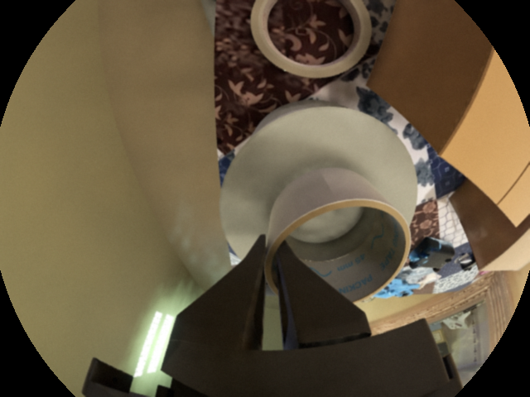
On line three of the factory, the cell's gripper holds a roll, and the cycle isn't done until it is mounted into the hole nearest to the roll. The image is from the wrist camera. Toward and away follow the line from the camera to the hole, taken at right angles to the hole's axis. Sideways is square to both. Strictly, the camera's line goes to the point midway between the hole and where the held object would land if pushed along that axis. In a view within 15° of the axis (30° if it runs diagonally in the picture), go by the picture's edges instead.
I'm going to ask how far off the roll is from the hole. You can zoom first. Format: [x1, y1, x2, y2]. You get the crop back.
[220, 120, 420, 320]
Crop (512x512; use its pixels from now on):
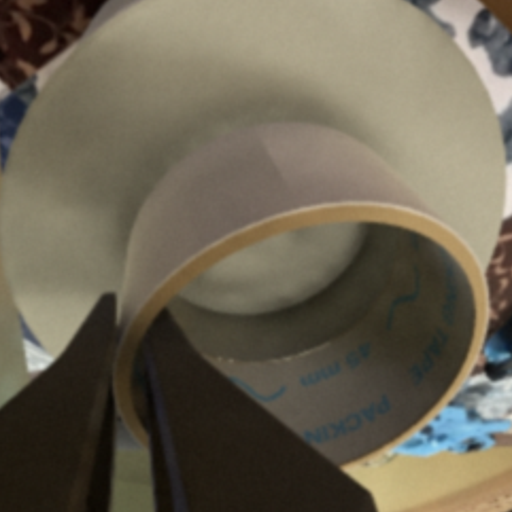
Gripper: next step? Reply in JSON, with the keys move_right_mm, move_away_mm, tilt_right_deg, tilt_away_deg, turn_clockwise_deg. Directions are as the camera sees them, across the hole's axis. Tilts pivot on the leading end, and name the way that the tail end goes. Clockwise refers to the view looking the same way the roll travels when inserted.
{"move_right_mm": 0.4, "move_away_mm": 4.2, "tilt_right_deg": 0, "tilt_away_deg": 1, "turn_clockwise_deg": 0}
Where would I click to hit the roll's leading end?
[275, 265]
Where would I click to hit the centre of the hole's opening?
[275, 261]
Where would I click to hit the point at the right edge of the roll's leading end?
[407, 212]
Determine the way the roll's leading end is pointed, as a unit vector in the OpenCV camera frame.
[0.09, -0.43, 0.90]
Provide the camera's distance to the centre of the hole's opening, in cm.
14.7 cm
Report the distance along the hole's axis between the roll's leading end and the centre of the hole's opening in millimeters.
7.6 mm
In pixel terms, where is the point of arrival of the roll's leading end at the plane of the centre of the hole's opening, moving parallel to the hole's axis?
[270, 251]
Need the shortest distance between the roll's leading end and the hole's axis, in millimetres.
4.3
